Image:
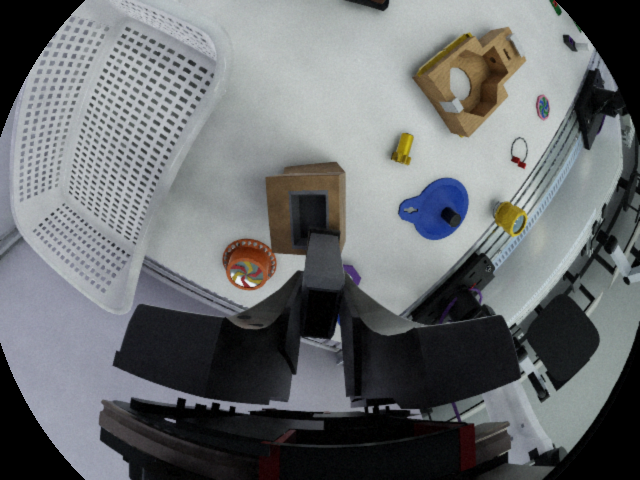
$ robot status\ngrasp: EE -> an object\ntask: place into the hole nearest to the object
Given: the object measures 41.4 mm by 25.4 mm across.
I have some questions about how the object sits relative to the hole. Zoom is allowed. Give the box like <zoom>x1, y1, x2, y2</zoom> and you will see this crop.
<zoom>200, 160, 380, 340</zoom>
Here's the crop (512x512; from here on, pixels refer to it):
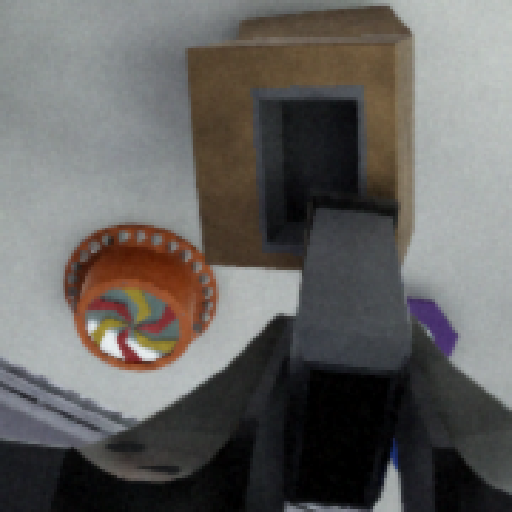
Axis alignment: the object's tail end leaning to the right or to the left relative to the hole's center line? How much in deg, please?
Right, 12°
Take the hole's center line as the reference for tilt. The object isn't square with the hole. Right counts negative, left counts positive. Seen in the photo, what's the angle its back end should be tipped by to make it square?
12°
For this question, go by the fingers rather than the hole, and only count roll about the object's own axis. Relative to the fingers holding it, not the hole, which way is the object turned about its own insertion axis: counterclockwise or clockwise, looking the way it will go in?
Clockwise
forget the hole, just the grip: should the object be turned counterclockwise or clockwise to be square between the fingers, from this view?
counterclockwise
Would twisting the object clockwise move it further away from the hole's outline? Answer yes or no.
Yes
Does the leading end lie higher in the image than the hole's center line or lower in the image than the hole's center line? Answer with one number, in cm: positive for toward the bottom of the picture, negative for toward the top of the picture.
2.4
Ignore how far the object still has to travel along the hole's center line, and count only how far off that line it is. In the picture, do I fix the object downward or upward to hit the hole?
Fix it upward in the picture.
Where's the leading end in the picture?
(346, 260)
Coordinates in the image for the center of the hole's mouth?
(310, 174)
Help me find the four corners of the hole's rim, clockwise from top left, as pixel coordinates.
(258, 98), (357, 98), (360, 248), (267, 243)
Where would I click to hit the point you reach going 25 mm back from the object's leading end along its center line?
(344, 295)
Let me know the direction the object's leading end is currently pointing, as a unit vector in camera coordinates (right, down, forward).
[0.02, -0.32, 0.95]
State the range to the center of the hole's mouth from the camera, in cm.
19.8 cm
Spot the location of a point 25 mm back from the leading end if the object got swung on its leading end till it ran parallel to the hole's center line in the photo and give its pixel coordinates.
(325, 296)
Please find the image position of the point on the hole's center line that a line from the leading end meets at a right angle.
(302, 180)
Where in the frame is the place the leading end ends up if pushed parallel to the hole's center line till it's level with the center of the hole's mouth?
(351, 251)
